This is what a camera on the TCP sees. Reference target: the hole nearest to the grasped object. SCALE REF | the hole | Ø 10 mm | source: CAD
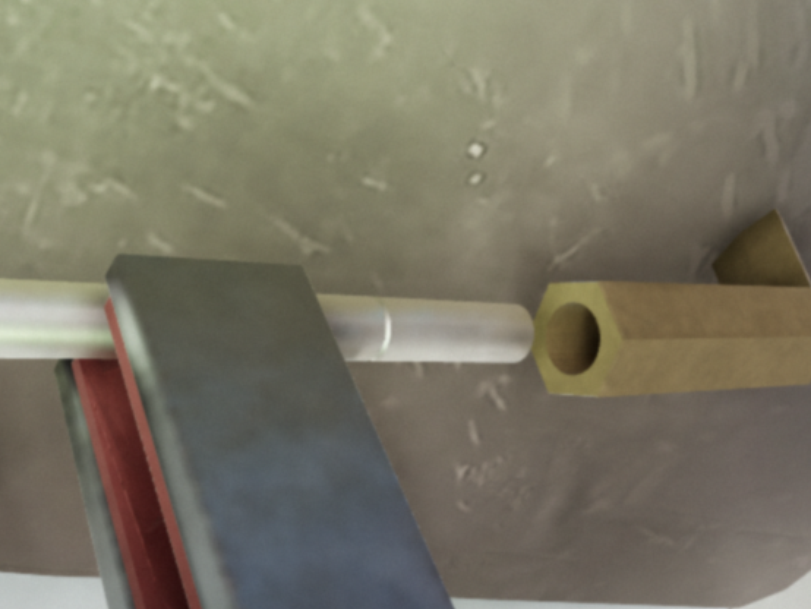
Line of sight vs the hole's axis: 43°
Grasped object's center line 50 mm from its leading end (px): (188, 323)
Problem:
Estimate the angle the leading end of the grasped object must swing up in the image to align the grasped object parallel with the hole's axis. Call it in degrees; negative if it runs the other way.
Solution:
2
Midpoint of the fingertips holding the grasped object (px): (181, 324)
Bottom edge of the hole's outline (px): (572, 375)
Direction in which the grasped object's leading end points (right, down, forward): [0.79, 0.00, 0.61]
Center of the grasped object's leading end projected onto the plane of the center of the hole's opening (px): (539, 333)
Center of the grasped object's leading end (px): (517, 333)
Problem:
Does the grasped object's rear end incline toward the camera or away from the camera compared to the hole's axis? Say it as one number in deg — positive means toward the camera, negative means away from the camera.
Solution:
-1
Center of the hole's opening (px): (572, 338)
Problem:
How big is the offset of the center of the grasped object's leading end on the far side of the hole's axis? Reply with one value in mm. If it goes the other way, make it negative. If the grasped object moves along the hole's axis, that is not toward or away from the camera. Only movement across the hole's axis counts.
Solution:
6
